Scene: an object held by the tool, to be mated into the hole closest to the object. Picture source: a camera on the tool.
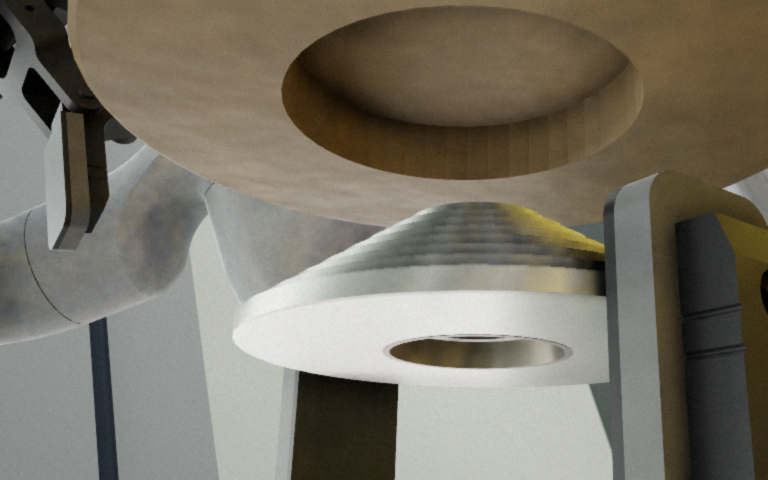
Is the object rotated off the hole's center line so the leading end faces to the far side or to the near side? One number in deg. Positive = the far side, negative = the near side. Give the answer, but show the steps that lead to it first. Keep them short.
Leading end at (475,226)
20 mm back along its center line: (476,347)
If it were straight, that would be at (473,347)
The difference has a component of 0.4 px to the far side
At about 1.31 px/mm, that's 0.4 / 1.31 = 0.3 mm
Its rear end leans asin(0.3 / 20) = 1° that way, so its leading end points to the near side
=> -1

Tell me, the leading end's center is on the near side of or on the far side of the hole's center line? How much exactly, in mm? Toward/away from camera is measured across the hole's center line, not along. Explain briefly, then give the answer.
Leading end at (475,226), hole at (458,110)
Gap along the axis ≈ 23.0 mm
Pushed straight in, it lands at (477,101)
Its miss has a component of 9.2 px to the near side
Scale that way ≈ 2.74 px/mm
Offset = 9.2 / 2.74 = 3.4 mm
=> Near side, 3.4 mm

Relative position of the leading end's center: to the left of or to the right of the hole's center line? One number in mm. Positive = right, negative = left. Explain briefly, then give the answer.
Leading end at (475,226), hole at (458,110)
Gap along the axis ≈ 23.0 mm
Pushed straight in, it lands at (477,101)
Its miss has a component of 18.9 px right
Scale that way ≈ 5.76 px/mm
Offset = 18.9 / 5.76 = 3.3 mm
=> 3.3
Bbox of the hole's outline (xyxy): [282, 6, 643, 179]
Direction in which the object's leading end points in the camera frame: [0.03, -0.95, 0.31]
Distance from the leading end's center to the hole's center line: 4.7 mm
